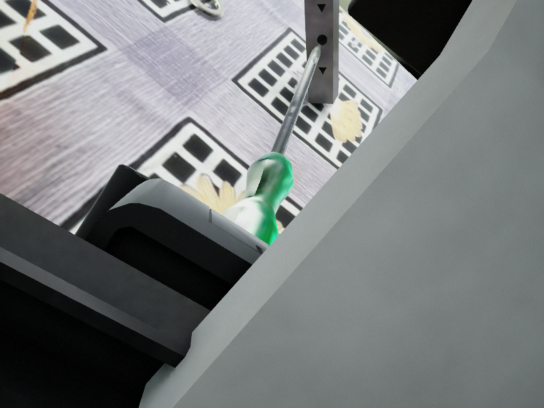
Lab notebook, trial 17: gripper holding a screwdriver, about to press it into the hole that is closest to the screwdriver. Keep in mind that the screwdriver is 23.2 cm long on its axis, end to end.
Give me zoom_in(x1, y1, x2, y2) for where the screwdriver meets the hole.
zoom_in(280, 0, 380, 100)
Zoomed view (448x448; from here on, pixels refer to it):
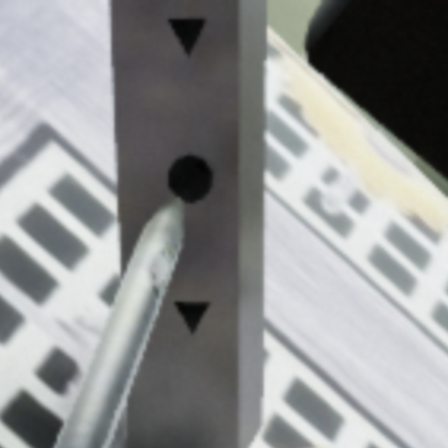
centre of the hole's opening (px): (190, 179)
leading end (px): (175, 203)
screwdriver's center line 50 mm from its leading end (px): (120, 332)
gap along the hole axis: 4 mm
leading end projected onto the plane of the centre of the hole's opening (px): (182, 195)
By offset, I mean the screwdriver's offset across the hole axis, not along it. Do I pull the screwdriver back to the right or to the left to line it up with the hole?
right
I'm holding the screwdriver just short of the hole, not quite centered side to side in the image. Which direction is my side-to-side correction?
Rightward.
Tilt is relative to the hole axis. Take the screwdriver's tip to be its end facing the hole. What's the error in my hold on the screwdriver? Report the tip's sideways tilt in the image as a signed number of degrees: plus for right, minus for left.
-6°
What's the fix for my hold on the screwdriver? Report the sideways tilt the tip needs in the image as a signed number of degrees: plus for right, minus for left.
6°
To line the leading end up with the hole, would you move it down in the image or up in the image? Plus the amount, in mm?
up, 3 mm
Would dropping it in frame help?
No
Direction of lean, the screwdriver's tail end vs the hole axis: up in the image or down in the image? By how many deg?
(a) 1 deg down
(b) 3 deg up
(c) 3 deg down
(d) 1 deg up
c
